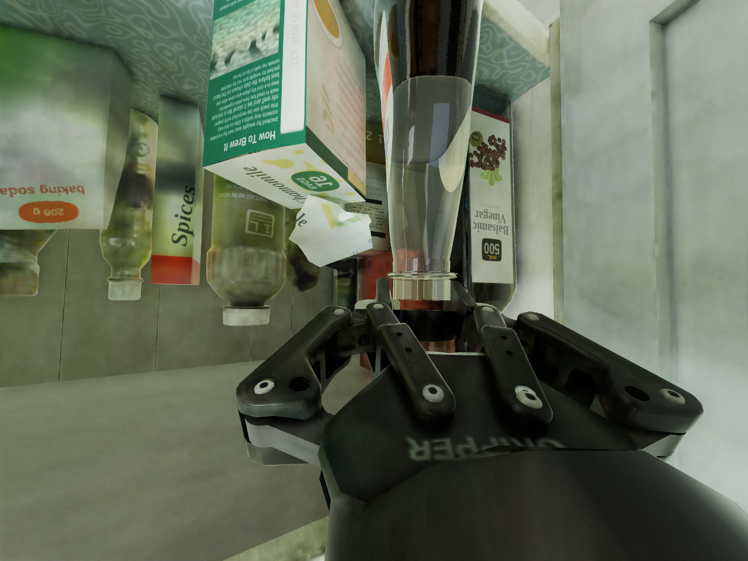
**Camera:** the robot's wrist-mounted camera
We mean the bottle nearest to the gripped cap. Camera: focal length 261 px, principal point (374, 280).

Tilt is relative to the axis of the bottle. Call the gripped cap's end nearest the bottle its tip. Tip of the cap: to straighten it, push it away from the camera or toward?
Toward
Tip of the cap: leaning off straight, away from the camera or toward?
Away
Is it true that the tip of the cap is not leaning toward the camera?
Yes
